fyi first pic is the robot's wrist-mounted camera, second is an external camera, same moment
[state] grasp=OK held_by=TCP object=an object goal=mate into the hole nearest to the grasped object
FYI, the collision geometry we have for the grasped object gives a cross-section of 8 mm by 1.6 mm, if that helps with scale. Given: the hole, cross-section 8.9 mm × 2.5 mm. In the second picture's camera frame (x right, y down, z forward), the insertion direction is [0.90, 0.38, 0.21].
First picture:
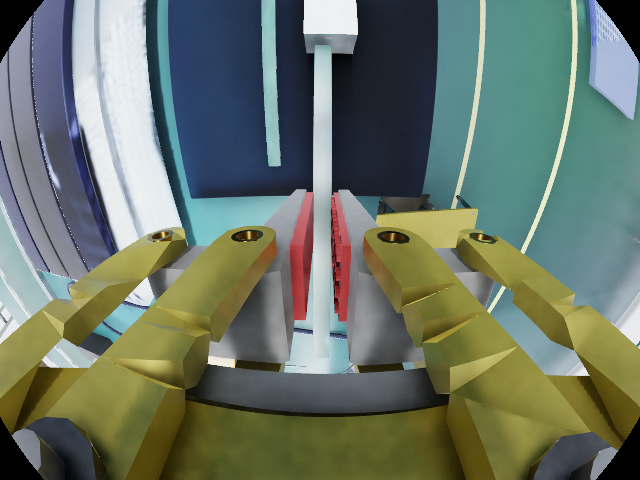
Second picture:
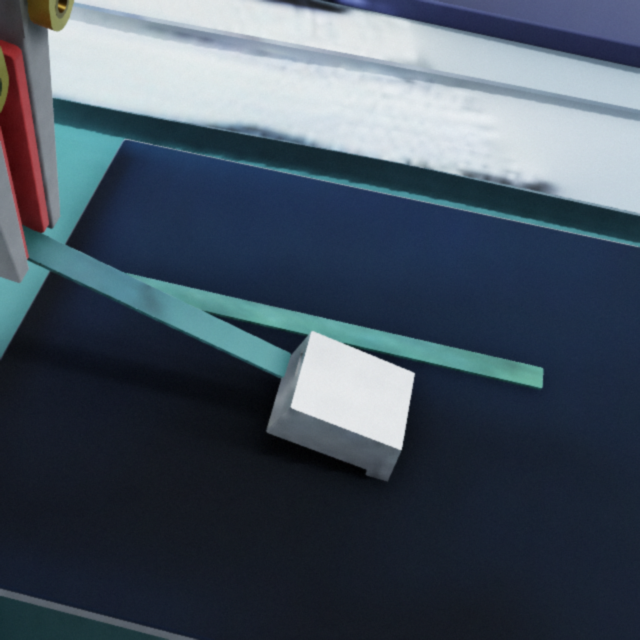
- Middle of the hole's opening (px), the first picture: [323, 37]
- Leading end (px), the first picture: [322, 45]
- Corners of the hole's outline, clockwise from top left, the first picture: [313, 36], [333, 36], [333, 39], [314, 39]
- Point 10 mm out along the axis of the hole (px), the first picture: [323, 55]
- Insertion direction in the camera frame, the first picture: [0.00, -0.96, -0.27]
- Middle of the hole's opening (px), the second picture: [298, 363]
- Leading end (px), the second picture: [286, 366]
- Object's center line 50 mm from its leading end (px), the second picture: [123, 288]
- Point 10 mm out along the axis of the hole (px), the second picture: [266, 350]
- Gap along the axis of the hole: 2 mm
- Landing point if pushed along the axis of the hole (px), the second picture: [293, 369]
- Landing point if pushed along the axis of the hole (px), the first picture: [322, 42]
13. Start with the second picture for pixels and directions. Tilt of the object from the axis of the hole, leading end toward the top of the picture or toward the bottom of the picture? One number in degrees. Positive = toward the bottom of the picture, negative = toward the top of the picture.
3.7
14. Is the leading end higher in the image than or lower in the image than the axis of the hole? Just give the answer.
Lower
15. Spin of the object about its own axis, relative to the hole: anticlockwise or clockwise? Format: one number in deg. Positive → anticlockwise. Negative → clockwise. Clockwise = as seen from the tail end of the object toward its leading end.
-1.6
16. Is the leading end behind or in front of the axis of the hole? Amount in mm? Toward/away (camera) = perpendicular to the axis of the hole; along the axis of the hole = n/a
Behind, 4 mm
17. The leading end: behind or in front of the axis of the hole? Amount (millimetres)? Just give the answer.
Behind, 4 mm
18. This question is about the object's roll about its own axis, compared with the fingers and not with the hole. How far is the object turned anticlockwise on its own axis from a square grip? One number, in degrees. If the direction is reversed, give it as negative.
-1.8
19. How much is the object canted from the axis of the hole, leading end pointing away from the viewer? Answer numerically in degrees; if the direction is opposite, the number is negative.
6.2
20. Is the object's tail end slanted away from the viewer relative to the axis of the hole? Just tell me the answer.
No
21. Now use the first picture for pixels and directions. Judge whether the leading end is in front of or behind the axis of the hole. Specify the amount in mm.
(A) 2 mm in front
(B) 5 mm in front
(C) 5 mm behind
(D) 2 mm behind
C
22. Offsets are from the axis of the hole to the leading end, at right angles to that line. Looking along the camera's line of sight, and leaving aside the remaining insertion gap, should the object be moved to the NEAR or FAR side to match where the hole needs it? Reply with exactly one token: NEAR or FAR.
NEAR
